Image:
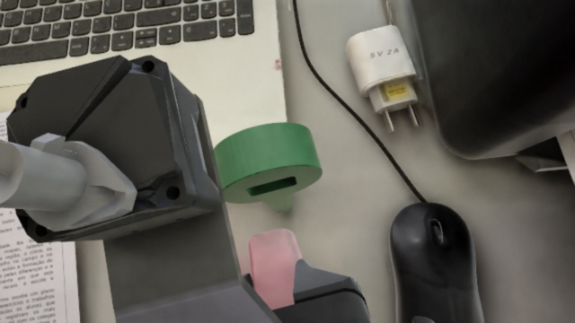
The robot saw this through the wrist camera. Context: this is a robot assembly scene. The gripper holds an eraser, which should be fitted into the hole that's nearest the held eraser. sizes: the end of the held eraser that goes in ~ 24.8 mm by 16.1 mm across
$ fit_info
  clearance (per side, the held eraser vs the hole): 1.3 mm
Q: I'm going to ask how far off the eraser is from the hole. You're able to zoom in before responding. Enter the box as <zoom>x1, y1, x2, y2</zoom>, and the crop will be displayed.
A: <zoom>180, 150, 350, 320</zoom>
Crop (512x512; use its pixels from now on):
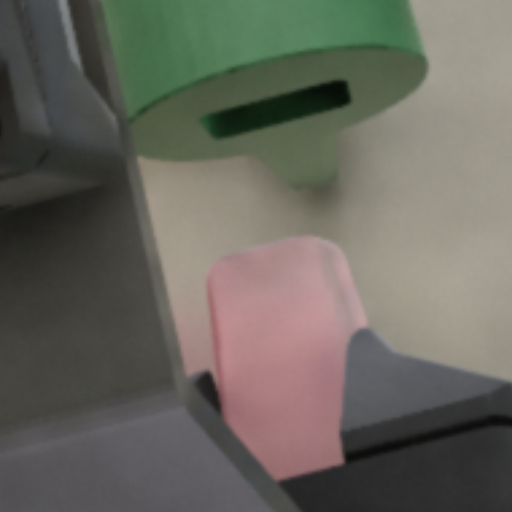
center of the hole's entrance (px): (277, 110)
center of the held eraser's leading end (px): (270, 247)
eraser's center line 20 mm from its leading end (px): (297, 362)
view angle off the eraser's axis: 82°
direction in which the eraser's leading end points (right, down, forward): [-0.24, -0.92, 0.31]
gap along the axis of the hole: 24.2 mm
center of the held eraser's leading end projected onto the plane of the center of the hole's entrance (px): (240, 118)

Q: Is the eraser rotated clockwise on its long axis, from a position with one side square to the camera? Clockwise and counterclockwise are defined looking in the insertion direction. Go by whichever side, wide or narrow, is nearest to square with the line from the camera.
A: no

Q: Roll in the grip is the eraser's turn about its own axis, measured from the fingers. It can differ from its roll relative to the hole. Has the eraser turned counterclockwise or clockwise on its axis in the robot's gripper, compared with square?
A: counterclockwise

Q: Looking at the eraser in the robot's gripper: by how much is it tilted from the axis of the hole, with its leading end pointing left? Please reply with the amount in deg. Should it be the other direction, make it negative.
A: 0

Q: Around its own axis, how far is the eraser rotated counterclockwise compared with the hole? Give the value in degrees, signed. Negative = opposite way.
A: 9

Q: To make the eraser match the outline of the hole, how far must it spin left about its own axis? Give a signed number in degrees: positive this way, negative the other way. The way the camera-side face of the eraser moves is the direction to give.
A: -9

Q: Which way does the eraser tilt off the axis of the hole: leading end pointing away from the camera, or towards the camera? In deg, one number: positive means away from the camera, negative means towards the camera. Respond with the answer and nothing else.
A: -1
